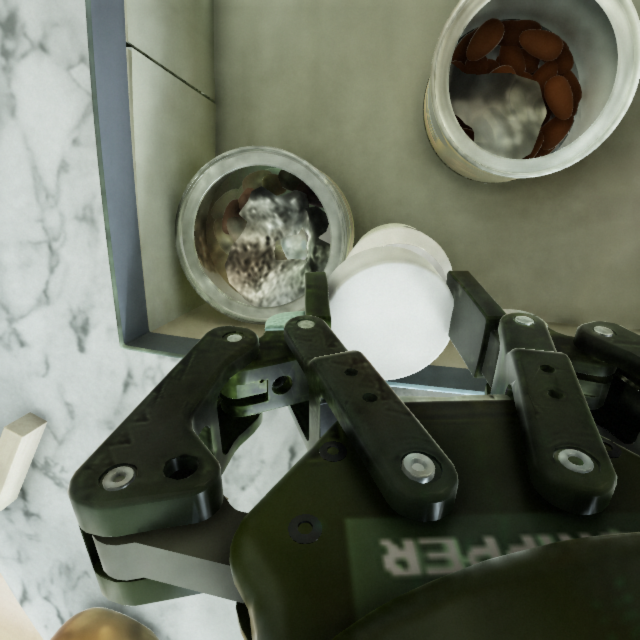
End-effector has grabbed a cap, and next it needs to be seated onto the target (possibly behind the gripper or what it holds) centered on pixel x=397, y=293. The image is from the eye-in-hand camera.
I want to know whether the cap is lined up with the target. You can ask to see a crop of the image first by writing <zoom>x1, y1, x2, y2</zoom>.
<zoom>250, 180, 480, 410</zoom>
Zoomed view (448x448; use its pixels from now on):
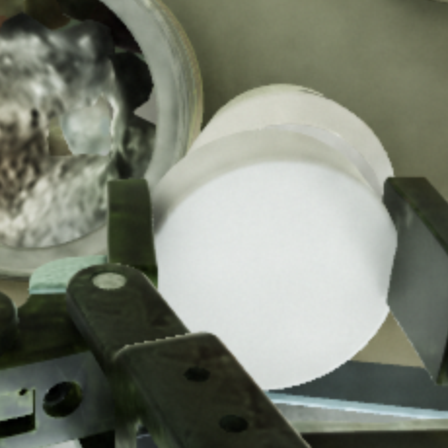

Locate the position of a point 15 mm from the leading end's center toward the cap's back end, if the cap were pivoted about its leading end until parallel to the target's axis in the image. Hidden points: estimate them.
(256, 262)

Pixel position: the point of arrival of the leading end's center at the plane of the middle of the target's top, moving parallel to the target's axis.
(256, 227)

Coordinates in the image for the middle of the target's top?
(286, 220)

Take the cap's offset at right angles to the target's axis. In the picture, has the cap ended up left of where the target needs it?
Yes

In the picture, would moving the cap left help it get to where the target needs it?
No

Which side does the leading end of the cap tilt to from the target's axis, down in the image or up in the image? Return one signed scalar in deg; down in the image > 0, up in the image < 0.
-14

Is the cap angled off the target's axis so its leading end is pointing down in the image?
No

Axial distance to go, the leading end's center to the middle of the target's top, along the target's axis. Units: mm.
Hard to tell when looking along the axis: probably 9 to 29 mm. A look from the side would settle it.

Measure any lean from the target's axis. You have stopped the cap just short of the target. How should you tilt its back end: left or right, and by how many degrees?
Left, 10°

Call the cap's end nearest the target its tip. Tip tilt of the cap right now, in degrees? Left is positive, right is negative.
+10°

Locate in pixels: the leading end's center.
(256, 245)

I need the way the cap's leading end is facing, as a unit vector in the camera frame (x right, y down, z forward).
[-0.05, -0.45, 0.89]

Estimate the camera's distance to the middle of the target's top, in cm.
19.6 cm

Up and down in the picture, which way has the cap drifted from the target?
Down

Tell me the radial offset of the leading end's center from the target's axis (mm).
6.5 mm
